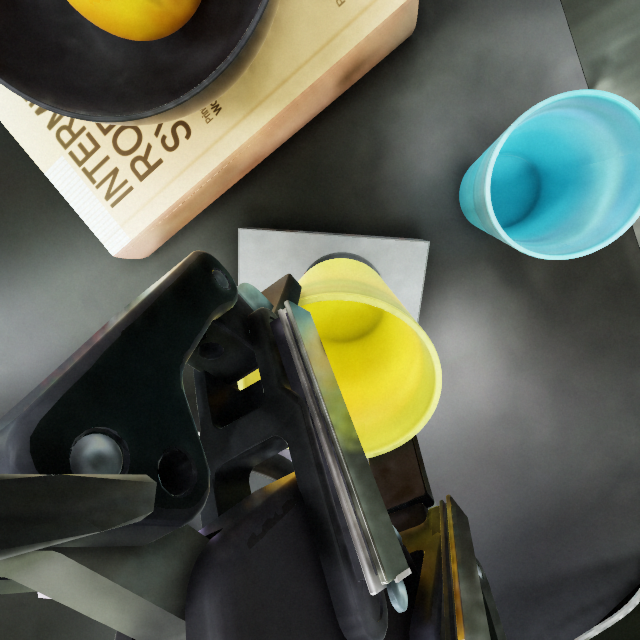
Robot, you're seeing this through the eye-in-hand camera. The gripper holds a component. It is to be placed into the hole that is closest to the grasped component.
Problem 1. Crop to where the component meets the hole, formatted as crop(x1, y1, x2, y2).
crop(250, 170, 480, 400)
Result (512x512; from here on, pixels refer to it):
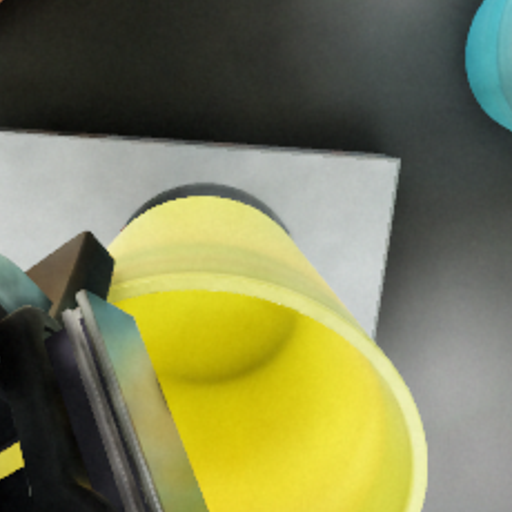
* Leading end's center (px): (202,293)
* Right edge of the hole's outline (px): (299,279)
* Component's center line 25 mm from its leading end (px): (201,333)
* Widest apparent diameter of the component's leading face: 206 px
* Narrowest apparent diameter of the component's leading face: 186 px
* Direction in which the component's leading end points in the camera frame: [0.06, -0.43, 0.90]
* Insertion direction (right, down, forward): [0.07, -0.27, 0.96]
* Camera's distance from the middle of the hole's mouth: 25.4 cm
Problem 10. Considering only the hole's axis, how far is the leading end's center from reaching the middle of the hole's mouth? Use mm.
Can't tell exactly from nearly end-on: about 28 to 54 mm. A side view would settle it.
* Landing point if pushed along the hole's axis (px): (204,268)
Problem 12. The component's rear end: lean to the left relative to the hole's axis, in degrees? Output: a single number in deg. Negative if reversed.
-1
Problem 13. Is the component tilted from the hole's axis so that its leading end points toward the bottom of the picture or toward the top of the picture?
Up
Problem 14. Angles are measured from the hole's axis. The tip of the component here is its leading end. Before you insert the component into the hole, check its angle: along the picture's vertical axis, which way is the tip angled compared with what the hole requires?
Up
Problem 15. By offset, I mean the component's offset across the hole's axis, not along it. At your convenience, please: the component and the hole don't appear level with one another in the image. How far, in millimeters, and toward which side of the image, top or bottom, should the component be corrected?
Toward the bottom, 3.1 mm
